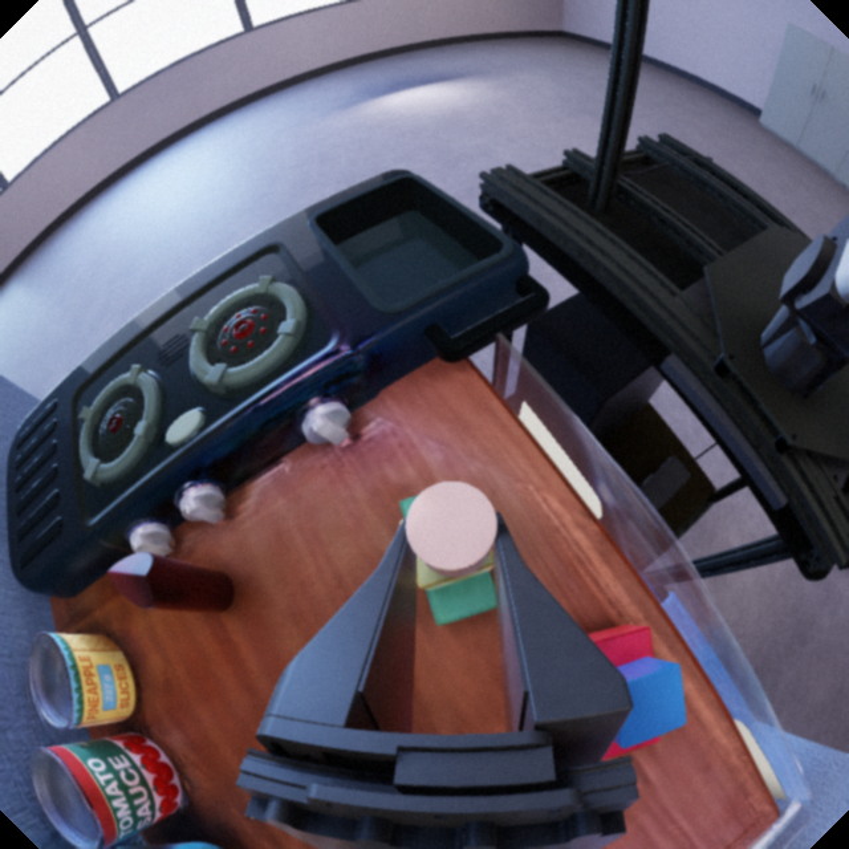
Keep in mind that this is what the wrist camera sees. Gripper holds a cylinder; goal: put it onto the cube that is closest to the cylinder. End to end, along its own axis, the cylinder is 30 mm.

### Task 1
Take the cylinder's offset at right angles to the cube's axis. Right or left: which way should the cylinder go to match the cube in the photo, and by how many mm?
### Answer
Left, 3.2 mm

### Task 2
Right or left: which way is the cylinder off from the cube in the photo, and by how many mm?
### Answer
Right, 3.2 mm

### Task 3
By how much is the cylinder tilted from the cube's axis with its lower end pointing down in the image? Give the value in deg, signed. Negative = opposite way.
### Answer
+1

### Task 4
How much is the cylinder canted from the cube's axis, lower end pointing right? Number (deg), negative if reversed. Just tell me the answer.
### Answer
0

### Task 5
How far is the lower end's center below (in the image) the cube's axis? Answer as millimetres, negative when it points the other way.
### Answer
-0.5
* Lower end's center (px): (454, 540)
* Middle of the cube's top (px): (446, 542)
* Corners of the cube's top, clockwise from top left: (396, 520), (471, 494), (497, 564), (419, 591)
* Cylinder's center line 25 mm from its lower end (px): (451, 527)
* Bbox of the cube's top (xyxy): [396, 494, 497, 591]
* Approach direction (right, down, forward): [0.11, 0.43, 0.90]
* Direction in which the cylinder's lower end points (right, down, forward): [0.11, 0.45, 0.89]
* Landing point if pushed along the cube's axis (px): (454, 541)
